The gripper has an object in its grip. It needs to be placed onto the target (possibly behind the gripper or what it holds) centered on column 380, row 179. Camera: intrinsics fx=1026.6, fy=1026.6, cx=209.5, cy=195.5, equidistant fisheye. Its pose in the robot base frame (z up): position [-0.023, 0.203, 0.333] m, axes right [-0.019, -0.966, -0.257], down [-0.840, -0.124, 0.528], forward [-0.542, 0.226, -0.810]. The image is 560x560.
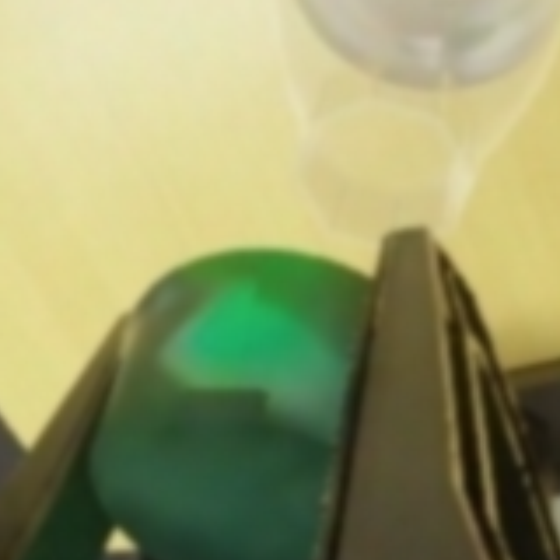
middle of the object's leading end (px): (278, 369)
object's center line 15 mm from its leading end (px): (256, 486)
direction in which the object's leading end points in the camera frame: [0.18, -0.60, 0.78]
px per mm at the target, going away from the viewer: 6.4
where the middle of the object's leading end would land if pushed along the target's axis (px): (341, 163)
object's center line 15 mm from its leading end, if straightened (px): (243, 476)

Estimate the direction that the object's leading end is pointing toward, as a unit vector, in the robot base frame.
[0.07, 0.08, -0.99]

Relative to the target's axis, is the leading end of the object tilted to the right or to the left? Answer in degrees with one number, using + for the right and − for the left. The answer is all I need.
-5

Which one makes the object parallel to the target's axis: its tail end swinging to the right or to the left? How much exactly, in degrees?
left, 5 degrees

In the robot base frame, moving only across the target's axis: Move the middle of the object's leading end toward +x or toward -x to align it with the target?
-x

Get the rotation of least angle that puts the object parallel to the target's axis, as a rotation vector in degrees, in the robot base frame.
[-4, 4, 0]

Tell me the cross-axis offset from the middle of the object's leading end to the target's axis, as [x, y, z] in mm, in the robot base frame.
[-1.7, -5.4, 0.0]

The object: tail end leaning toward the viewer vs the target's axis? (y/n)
no

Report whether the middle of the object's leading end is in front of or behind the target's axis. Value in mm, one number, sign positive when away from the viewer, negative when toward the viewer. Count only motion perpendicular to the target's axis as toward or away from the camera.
-0.8

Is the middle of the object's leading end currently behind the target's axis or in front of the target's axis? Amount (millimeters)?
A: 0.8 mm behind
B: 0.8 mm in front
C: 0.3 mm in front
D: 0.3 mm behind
B
